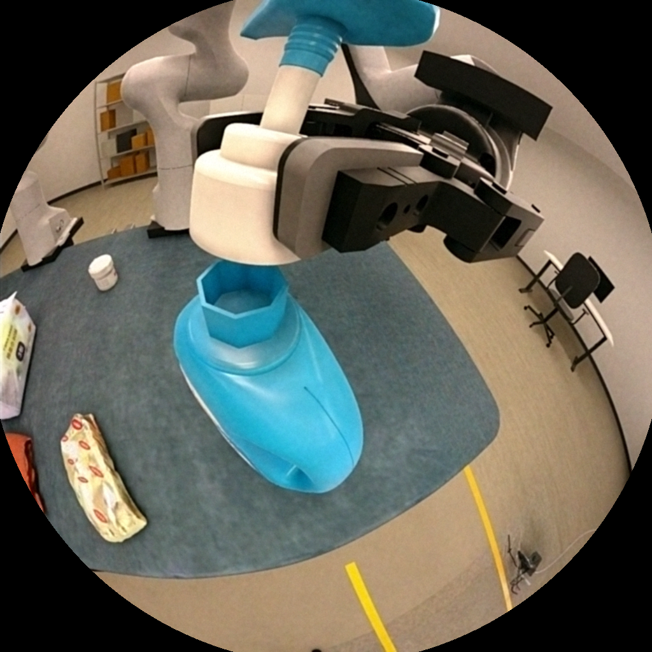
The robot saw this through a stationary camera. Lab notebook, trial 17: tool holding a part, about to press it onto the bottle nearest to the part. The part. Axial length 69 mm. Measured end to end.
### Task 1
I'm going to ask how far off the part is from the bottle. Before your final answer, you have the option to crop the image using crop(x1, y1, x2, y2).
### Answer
crop(100, 0, 450, 350)
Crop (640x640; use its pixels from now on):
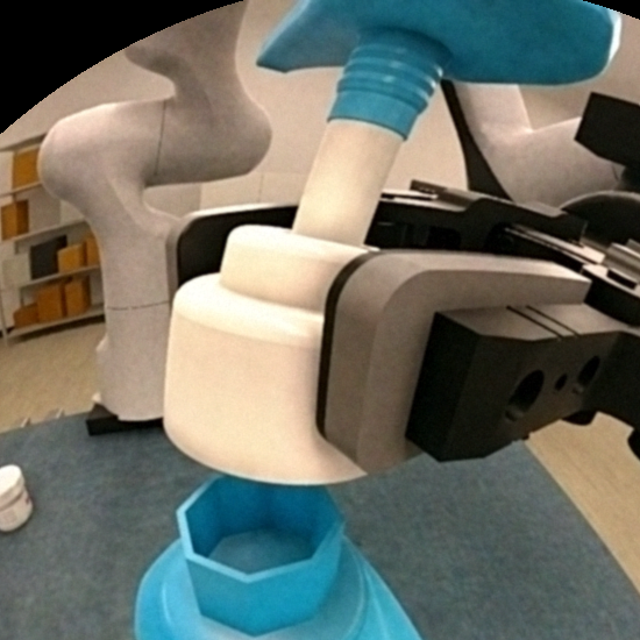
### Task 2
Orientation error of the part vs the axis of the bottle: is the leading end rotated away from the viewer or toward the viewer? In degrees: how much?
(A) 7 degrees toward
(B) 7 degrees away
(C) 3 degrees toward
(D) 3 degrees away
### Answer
C
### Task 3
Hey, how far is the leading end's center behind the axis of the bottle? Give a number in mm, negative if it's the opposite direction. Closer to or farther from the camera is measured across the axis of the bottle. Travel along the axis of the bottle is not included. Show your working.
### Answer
Leading end at (281, 416), bottle at (259, 514)
Gap along the axis ≈ 17.8 mm
Pushed straight on, it lands at (278, 504)
Its miss has a component of 9.6 px away from the viewer
Scale that way ≈ 3.8 px/mm
Offset = 9.6 / 3.8 = 2.5 mm
Answer: 2.5
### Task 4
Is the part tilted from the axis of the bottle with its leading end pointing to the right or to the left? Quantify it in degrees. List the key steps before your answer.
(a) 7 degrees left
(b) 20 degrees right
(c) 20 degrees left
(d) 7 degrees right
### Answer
Leading end at (281, 416)
30 mm back along its center line: (333, 218)
If it were straight, that would be at (304, 215)
The difference has a component of 30.3 px to the right
At about 8.2 px/mm, that's 30.3 / 8.2 = 3.7 mm
Its top leans asin(3.7 / 30) = 7° that way, so its leading end points to the left
Answer: a
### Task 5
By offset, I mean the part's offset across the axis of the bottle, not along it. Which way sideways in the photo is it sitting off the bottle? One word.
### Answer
right
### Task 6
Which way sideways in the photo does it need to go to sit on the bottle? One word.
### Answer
left
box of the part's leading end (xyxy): [163, 372, 394, 484]
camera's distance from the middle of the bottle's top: 7.5 cm
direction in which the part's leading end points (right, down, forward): [-0.33, 0.64, 0.70]
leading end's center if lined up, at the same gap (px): (257, 424)
